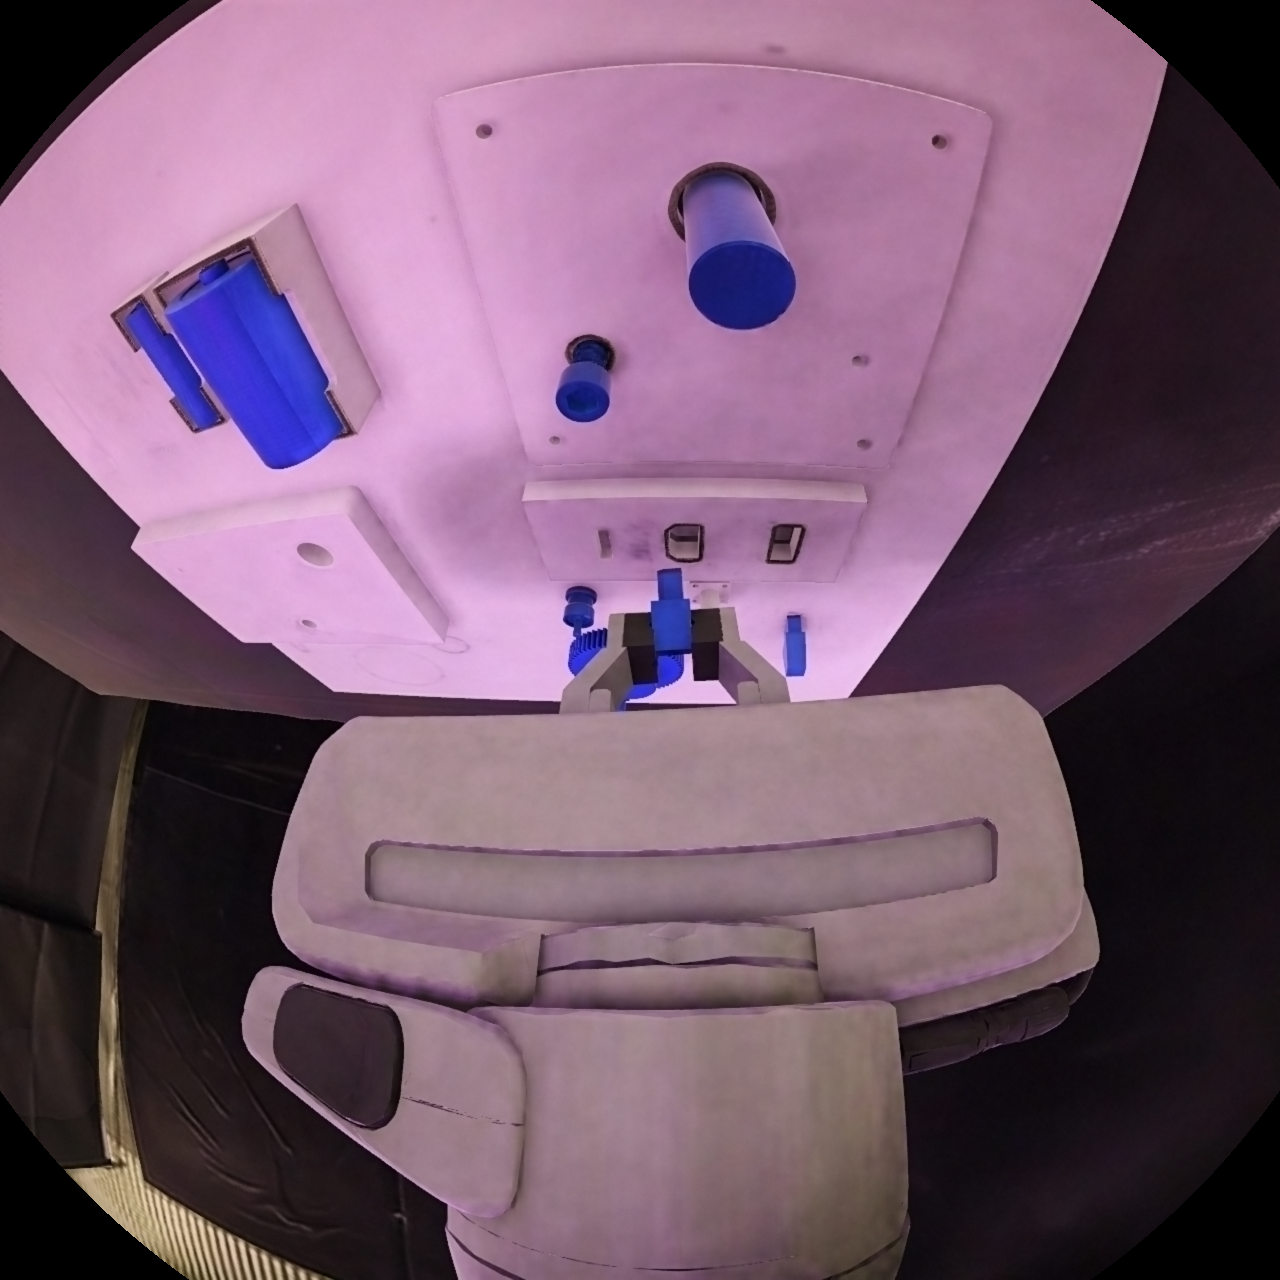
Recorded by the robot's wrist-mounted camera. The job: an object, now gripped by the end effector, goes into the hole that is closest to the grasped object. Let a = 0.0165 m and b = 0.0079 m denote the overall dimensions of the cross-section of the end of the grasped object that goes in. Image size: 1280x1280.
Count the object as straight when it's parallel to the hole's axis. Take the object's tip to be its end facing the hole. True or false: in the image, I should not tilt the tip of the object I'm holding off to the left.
True
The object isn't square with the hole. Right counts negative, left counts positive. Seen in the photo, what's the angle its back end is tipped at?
-4°
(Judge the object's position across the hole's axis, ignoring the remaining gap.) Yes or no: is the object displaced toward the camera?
Yes
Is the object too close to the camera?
Yes.
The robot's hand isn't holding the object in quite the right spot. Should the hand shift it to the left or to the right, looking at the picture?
It should shift it to the right.
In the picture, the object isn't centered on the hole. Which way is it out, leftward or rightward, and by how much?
Leftward, 5 mm
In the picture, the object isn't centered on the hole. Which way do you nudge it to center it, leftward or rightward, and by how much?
Rightward, 5 mm
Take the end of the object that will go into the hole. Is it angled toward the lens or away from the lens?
Toward the lens
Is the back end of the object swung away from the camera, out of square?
Yes
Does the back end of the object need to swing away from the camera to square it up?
No
